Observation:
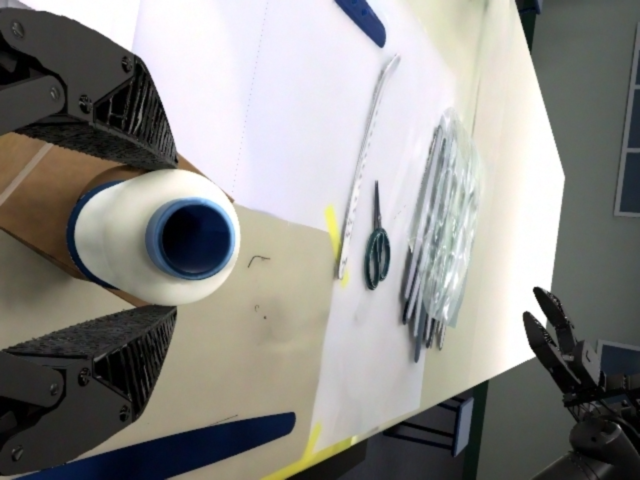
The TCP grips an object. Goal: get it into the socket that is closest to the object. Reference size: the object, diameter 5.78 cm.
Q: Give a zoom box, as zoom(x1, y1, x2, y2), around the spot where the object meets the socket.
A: zoom(0, 100, 340, 440)
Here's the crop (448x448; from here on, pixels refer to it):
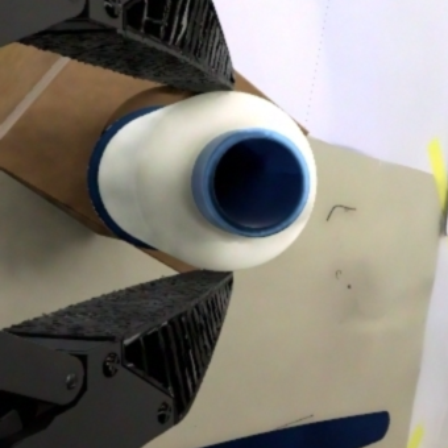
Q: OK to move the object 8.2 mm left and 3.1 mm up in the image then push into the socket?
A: No. That move goes the wrong way. Tilt the object's tail end 3 deg left and 13 deg down in the image, pivoting on its leading end. Move the object 8.2 mm right and 3.1 mm up in the image. Then slide it straight in.
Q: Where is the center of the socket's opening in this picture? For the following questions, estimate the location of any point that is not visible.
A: [176, 155]
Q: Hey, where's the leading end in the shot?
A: [167, 178]
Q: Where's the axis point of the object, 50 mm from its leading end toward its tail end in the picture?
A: [198, 179]
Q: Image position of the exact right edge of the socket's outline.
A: [246, 147]
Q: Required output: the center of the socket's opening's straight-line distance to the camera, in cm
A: 30.5 cm
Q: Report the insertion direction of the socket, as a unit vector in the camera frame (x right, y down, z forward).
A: [-0.51, -0.25, 0.83]
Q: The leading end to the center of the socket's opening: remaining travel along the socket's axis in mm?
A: 23.9 mm
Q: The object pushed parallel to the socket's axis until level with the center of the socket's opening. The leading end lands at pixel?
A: [156, 165]
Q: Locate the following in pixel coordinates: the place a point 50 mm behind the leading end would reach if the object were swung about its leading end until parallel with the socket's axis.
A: [194, 213]
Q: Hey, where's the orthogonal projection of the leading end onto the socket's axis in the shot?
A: [187, 168]
